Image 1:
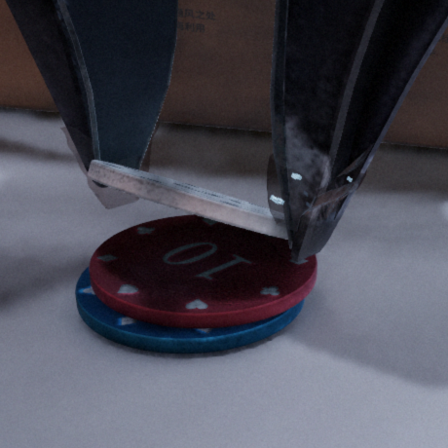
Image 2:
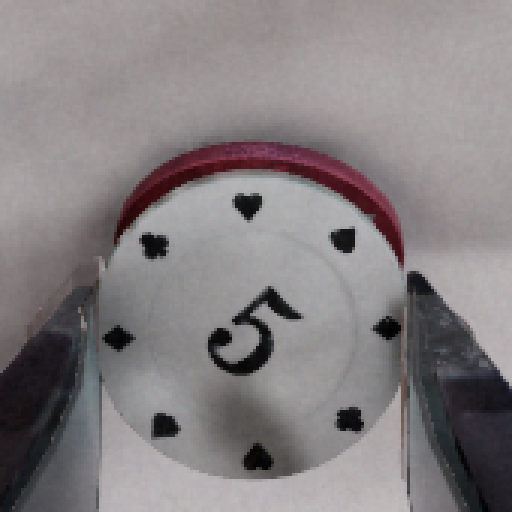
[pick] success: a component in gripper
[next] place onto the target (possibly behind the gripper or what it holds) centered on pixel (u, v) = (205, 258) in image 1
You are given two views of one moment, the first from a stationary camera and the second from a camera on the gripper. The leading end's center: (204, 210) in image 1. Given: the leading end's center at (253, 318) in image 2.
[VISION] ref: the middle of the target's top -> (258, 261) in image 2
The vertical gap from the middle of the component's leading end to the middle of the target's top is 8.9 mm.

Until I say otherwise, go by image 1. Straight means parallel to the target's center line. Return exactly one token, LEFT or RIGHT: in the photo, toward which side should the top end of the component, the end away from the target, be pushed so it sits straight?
LEFT

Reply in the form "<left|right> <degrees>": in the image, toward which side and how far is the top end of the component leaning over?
right 17.6

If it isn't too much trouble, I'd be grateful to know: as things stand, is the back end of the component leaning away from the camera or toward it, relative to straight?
Away

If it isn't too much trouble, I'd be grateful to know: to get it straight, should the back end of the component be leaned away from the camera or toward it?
Toward

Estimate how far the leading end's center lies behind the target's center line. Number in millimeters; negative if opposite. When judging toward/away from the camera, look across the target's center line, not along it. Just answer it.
0.4
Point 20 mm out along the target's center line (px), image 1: (200, 149)
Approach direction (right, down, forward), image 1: [-0.07, 0.86, 0.51]
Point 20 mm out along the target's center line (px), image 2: (248, 409)
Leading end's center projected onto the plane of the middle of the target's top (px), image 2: (257, 259)
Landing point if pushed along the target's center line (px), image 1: (206, 257)

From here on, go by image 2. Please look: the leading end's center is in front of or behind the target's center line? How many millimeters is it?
0.4 mm in front

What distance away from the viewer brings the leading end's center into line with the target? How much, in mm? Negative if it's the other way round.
0.4

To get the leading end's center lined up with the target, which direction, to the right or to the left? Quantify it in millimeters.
0.2 mm right
